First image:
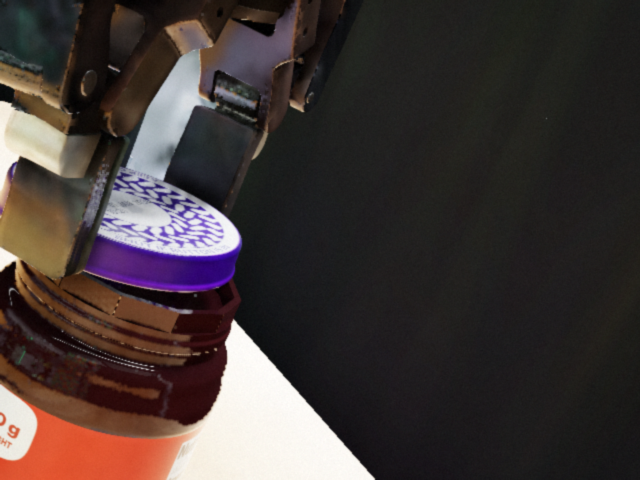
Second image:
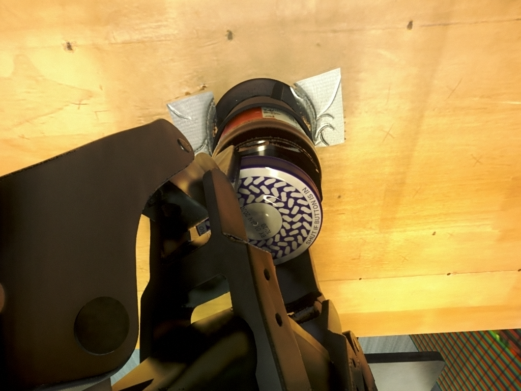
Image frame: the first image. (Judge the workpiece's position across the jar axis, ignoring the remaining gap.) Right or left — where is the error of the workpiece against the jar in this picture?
Left
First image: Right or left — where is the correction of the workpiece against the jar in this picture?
Right
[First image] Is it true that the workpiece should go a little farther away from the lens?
No
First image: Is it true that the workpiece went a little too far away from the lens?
Yes
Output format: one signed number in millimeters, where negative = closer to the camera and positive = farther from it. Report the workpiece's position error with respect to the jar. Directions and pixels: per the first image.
1
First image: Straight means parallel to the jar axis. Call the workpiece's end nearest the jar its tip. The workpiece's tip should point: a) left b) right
a
